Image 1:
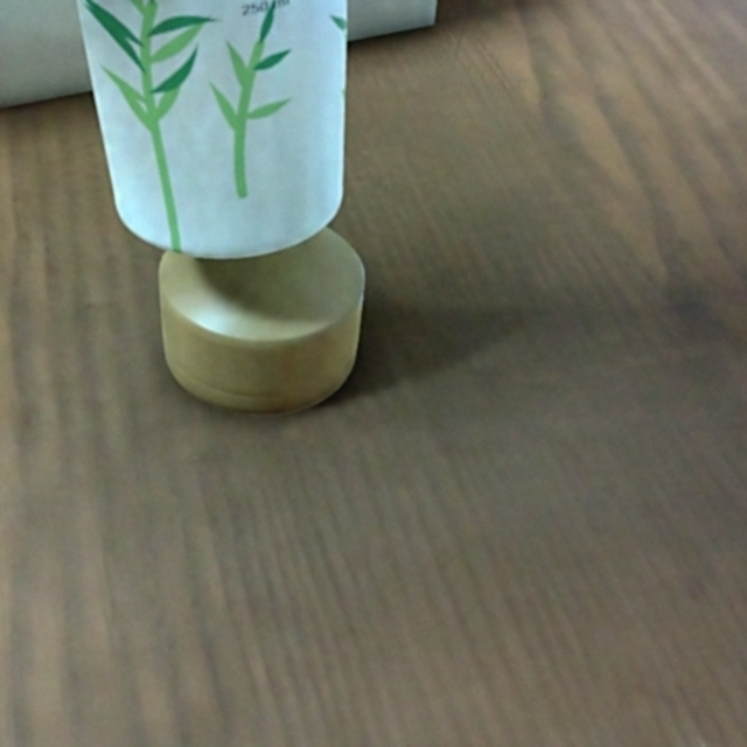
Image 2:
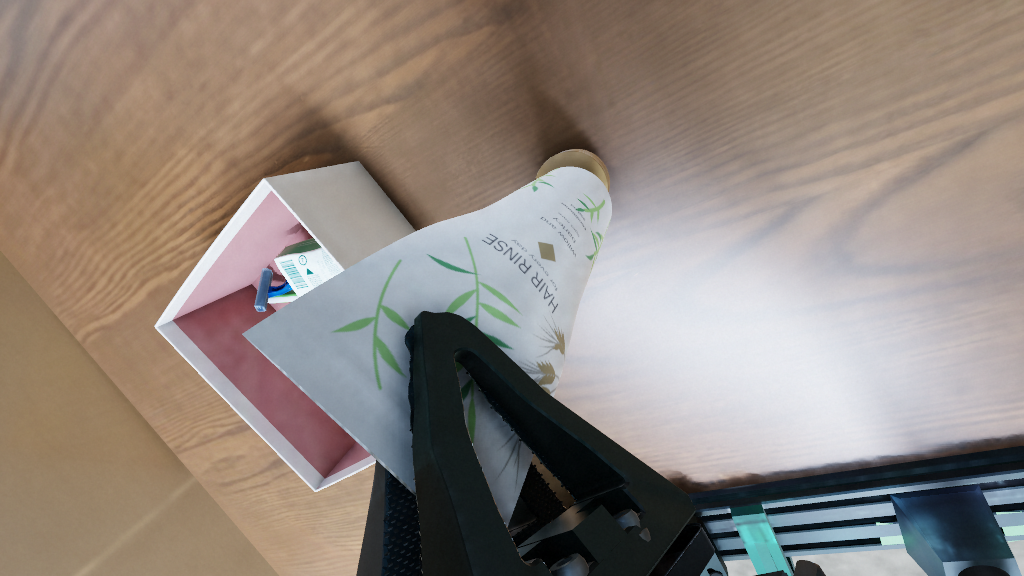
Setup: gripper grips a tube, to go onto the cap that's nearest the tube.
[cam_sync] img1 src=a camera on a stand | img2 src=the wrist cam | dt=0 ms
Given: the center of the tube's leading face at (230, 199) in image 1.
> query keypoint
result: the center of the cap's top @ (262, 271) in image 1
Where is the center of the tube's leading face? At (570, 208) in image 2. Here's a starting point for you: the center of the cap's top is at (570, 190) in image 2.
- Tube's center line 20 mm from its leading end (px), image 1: (224, 117)
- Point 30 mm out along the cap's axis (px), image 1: (264, 163)
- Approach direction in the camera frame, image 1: [-0.07, 0.72, 0.69]
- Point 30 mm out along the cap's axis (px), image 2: (561, 199)
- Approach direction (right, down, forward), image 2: [0.28, -0.38, 0.88]
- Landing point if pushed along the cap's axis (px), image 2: (575, 201)
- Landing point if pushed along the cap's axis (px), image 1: (230, 276)
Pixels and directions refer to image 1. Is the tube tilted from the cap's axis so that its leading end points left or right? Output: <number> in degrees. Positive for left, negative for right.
-3.5
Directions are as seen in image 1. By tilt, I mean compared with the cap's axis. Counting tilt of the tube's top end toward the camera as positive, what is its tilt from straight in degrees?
-5.2°
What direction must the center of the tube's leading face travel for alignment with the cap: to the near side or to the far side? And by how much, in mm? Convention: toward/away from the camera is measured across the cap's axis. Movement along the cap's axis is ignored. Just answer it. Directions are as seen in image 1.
Far side, 2.2 mm
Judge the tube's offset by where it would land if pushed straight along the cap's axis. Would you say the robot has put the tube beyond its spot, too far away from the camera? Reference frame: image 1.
No
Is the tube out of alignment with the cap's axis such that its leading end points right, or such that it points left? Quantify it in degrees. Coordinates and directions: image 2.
Right, 4.0°
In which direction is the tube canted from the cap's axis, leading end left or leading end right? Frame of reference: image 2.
Right
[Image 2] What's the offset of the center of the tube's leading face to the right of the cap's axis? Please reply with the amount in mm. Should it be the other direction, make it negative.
4.2
